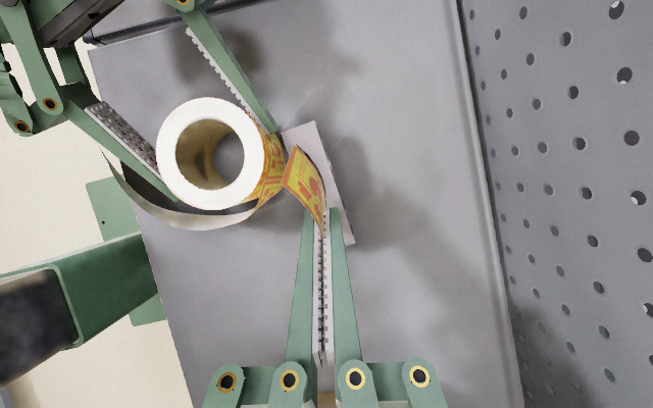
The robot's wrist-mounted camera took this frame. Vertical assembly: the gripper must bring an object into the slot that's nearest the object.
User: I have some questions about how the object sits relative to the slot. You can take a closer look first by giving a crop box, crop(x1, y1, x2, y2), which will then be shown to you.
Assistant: crop(260, 80, 430, 250)
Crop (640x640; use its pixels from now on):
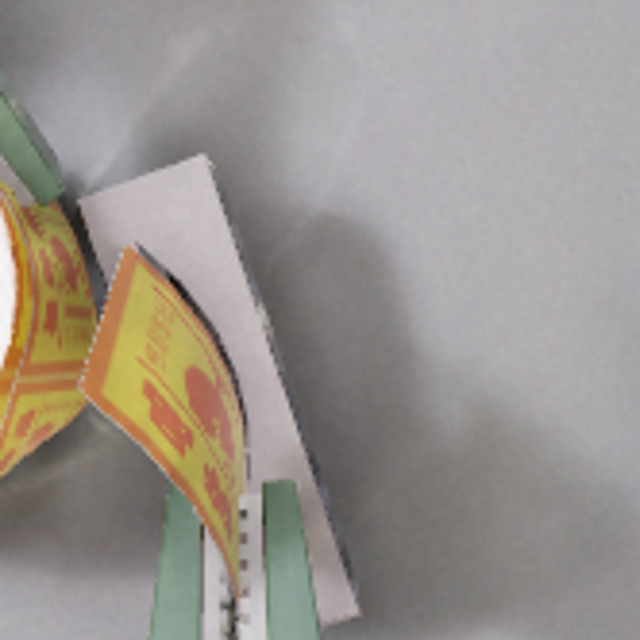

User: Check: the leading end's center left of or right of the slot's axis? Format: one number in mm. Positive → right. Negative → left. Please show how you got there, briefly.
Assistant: Leading end at [208, 382], slot at [212, 382]
Gap along the axis ≈ 12.0 mm
Pushed straight in, it lands at [214, 379]
Its miss has a component of 2.8 px right
Scale that way ≈ 5.79 px/mm
Offset = 2.8 / 5.79 = 0.5 mm
Answer: 0.5

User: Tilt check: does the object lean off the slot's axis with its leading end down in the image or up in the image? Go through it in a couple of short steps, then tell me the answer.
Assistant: Leading end at [208, 382]
50 mm back along its center line: [194, 556]
If it were straight, that would be at [167, 400]
The difference has a component of 160.0 px down in the image
At about 8.29 px/mm, that's 160.0 / 8.29 = 19.3 mm
Its tail end leans asin(19.3 / 50) = 23° that way, so its leading end points up in the image
Answer: Up

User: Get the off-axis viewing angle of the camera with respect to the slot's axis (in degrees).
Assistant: 6

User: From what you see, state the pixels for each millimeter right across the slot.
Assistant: 5.8

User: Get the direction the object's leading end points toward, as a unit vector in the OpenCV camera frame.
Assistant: [0.00, -0.49, 0.87]
